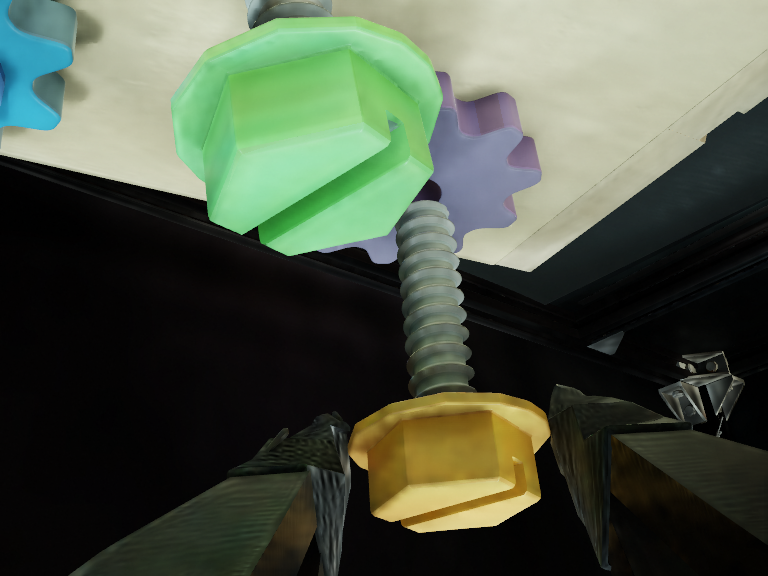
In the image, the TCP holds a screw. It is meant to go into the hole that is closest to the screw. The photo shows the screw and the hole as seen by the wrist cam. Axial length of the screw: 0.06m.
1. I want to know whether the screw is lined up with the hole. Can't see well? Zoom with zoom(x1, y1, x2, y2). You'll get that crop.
zoom(280, 140, 590, 450)
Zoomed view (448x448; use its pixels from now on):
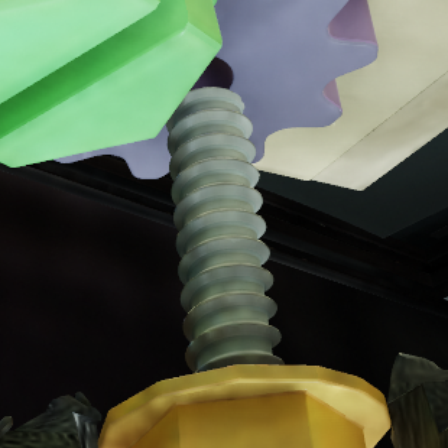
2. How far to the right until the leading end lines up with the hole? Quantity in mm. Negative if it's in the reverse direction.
-2.0
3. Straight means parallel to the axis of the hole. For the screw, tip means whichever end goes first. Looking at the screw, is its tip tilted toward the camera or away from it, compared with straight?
away
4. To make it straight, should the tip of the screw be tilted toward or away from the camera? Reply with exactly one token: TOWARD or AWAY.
TOWARD
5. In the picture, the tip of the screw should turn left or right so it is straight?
left
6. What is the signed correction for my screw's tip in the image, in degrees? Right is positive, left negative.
-2°
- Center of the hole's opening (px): (186, 82)
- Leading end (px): (204, 108)
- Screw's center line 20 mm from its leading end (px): (217, 230)
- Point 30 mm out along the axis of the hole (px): (212, 274)
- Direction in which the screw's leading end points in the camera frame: [-0.06, -0.84, 0.54]
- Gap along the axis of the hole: 4.9 mm
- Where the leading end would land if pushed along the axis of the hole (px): (200, 79)
